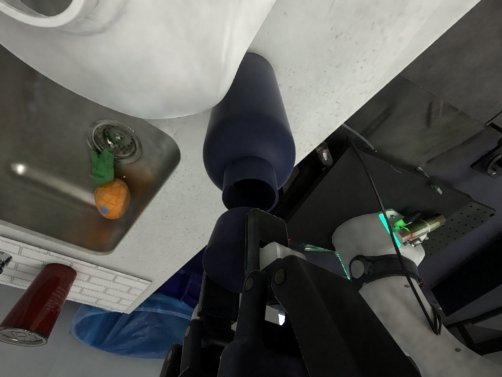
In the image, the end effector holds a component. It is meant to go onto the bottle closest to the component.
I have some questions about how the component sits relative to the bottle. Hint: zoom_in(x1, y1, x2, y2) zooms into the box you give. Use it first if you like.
zoom_in(170, 130, 340, 300)
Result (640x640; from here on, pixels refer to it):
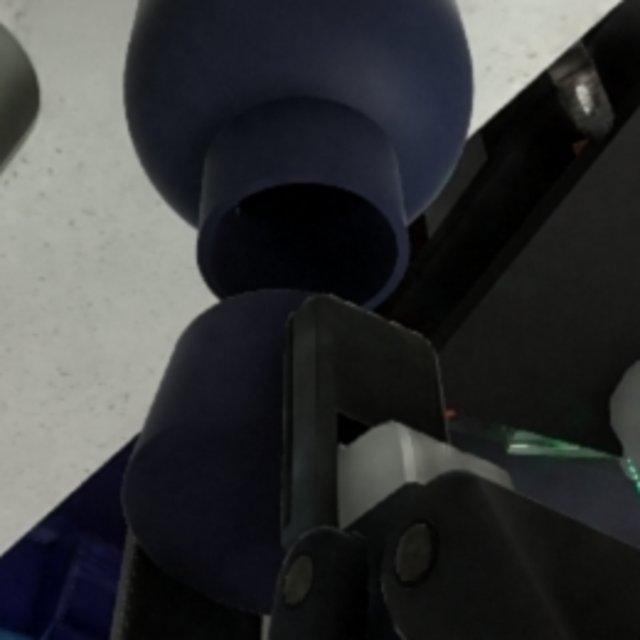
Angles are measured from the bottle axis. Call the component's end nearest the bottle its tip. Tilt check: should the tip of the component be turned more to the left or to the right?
left
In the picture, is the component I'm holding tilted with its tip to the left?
No
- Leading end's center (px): [299, 389]
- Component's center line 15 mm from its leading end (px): [282, 460]
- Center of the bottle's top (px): [303, 256]
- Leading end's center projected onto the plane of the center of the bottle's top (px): [297, 299]
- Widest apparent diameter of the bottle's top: 212 px
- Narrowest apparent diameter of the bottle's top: 154 px
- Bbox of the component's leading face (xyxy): [172, 286, 430, 478]
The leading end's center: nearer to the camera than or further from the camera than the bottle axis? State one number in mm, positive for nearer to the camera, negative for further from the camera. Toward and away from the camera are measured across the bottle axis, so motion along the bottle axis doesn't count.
-10.4
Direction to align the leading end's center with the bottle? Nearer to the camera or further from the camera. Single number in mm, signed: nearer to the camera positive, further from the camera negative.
10.4
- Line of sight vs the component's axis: 45 degrees
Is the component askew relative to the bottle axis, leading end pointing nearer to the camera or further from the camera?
Further
